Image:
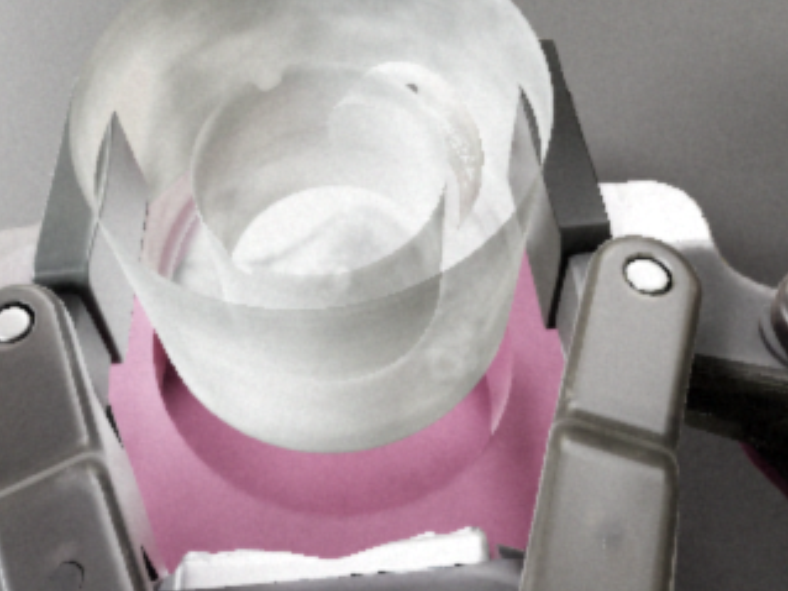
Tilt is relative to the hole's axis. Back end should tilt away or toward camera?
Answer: away

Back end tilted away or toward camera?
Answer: toward

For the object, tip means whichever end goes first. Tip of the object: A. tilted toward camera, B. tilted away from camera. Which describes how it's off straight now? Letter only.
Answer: B

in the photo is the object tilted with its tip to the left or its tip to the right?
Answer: right

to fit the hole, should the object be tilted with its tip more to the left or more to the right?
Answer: left

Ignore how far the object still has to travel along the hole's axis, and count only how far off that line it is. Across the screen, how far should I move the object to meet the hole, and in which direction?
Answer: 1.1 mm to the right

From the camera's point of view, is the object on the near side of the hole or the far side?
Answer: The far side.

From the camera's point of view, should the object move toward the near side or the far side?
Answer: Toward the near side.

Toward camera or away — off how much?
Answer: 6.1 mm away from the camera.
